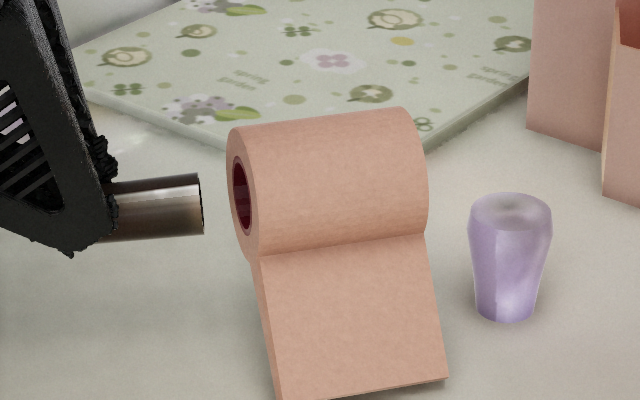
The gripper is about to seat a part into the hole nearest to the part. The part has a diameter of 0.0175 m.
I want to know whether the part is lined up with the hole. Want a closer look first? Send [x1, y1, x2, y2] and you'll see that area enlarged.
[90, 110, 280, 300]
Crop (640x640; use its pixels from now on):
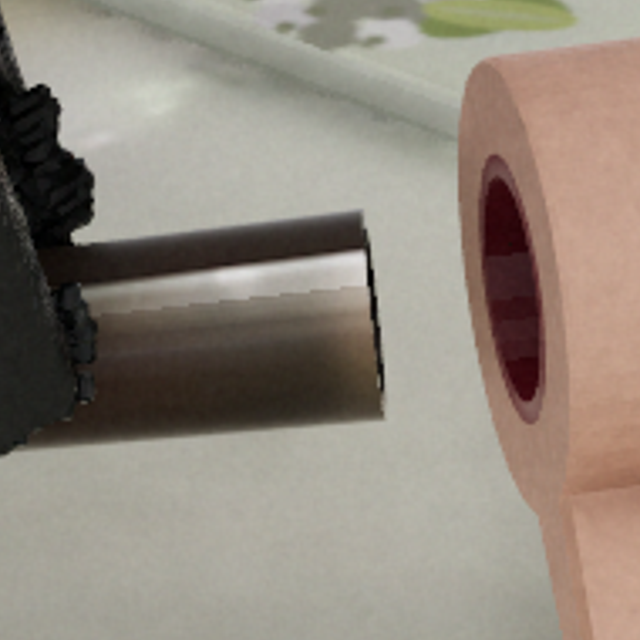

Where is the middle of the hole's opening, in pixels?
(511,289)

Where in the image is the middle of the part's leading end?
(374,314)

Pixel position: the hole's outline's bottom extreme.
(527,403)

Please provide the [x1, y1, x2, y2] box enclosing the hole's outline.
[484, 176, 540, 402]

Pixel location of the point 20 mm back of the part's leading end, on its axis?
(130,340)

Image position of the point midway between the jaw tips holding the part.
(22,387)

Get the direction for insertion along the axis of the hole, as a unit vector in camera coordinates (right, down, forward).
[0.96, -0.13, 0.25]

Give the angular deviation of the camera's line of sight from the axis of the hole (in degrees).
78 degrees

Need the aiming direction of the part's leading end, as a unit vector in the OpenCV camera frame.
[0.99, -0.11, 0.03]

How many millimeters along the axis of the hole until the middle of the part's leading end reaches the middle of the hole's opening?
11.6 mm

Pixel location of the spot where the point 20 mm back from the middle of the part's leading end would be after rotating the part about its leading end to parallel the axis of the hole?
(133,348)

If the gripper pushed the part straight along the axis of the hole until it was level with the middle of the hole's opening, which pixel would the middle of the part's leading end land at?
(512,295)

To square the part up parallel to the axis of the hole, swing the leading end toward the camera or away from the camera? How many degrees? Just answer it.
Away, 13 degrees

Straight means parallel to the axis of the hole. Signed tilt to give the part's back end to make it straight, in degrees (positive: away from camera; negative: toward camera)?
-13°

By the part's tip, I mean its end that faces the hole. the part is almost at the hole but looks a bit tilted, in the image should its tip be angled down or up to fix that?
its tip should be angled up.

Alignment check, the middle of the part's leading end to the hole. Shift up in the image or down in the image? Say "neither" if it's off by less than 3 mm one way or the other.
neither
